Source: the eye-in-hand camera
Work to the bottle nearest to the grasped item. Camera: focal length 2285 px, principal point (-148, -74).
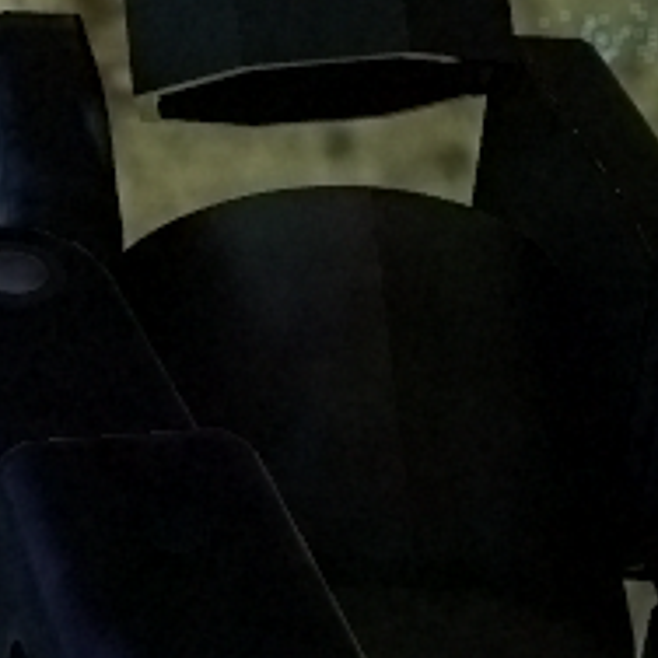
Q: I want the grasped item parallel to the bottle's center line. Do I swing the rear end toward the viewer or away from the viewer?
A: Away
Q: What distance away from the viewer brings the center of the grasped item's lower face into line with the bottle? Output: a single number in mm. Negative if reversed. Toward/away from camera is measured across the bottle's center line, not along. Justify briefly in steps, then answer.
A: Leading end at (320, 327), bottle at (320, 94)
Gap along the axis ≈ 15.6 mm
Pushed straight on, it lands at (295, 97)
Its miss has a component of 1.1 px away from the viewer
Scale that way ≈ 2.51 px/mm
Offset = 1.1 / 2.51 = 0.4 mm
Answer: -0.4
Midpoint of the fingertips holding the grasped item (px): (279, 134)
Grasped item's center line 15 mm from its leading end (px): (341, 533)
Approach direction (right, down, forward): [-0.06, -0.96, 0.26]
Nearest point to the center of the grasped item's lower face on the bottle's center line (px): (346, 325)
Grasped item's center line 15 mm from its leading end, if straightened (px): (346, 561)
